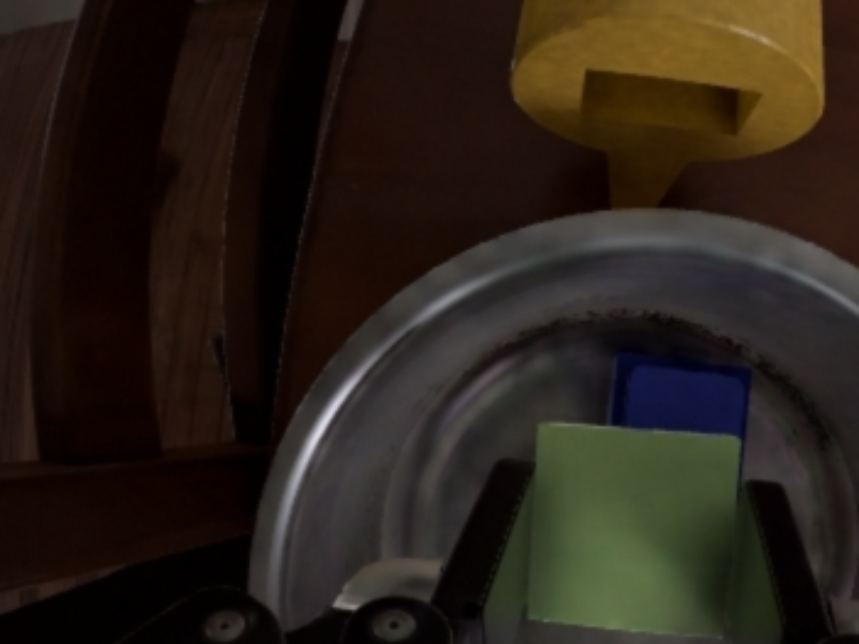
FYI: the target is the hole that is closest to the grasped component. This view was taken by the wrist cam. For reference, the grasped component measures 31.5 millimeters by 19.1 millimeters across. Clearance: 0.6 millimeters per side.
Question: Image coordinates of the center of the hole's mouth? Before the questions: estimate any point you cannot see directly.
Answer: [665, 103]
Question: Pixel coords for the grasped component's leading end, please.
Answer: [643, 429]
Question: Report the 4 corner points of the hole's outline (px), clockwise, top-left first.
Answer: [580, 68], [763, 93], [736, 136], [579, 116]
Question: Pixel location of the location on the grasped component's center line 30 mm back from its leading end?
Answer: [630, 604]
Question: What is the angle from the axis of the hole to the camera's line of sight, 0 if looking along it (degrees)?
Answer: 63°
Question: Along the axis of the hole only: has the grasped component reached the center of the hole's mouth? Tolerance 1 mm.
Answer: No
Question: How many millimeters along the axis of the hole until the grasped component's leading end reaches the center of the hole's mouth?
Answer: 61.3 mm
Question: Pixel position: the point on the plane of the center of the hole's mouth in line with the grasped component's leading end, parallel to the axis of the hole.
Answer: [670, 92]
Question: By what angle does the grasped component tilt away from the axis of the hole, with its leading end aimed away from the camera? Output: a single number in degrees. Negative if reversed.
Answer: 0
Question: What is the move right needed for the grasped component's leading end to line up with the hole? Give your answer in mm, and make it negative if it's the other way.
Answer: -0.7
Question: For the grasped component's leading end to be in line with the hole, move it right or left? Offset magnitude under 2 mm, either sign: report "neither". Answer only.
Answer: neither
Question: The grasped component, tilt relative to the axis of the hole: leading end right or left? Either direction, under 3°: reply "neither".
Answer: neither
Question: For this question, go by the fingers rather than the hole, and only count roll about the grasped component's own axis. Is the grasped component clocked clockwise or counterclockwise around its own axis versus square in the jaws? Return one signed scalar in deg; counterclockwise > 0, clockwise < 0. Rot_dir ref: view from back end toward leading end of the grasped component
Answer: 6
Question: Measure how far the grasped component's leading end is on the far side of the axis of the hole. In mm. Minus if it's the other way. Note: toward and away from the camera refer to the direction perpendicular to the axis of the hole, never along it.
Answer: -4.9
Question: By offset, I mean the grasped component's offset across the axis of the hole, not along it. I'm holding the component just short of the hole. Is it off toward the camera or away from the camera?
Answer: It's off toward the camera.
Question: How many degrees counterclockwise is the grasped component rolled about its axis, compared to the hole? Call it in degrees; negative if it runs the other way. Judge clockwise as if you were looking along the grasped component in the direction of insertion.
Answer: 11
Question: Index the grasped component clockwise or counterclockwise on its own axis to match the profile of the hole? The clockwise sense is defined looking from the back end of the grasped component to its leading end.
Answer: Clockwise
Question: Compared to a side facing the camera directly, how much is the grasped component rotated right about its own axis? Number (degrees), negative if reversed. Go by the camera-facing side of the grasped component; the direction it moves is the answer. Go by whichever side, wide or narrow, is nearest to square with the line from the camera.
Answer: -5
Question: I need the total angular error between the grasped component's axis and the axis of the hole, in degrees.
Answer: 1°
